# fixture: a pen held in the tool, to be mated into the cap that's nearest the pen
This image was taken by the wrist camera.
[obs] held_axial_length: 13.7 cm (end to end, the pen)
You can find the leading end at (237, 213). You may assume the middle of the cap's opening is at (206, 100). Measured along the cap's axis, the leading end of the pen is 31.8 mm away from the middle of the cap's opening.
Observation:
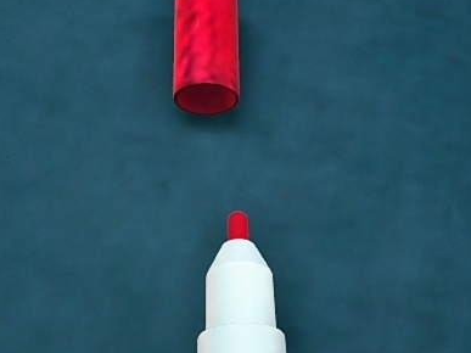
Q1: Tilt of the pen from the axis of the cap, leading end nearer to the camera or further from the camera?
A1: Further
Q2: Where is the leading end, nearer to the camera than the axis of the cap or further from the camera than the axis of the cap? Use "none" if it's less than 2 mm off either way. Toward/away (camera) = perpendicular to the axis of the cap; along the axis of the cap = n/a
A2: Nearer
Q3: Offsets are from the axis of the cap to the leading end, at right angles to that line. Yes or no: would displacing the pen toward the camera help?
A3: No
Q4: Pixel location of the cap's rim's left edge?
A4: (177, 100)
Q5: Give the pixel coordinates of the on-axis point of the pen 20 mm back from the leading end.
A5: (240, 314)
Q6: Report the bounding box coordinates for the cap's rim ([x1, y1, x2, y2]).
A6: [177, 85, 235, 113]
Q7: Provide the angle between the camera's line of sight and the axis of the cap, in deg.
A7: 61°
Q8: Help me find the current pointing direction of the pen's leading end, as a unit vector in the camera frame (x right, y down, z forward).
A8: [-0.02, -0.77, 0.64]
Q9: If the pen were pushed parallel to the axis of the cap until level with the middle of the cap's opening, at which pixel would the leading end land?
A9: (233, 72)
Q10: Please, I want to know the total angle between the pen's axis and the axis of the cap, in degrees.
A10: 13°
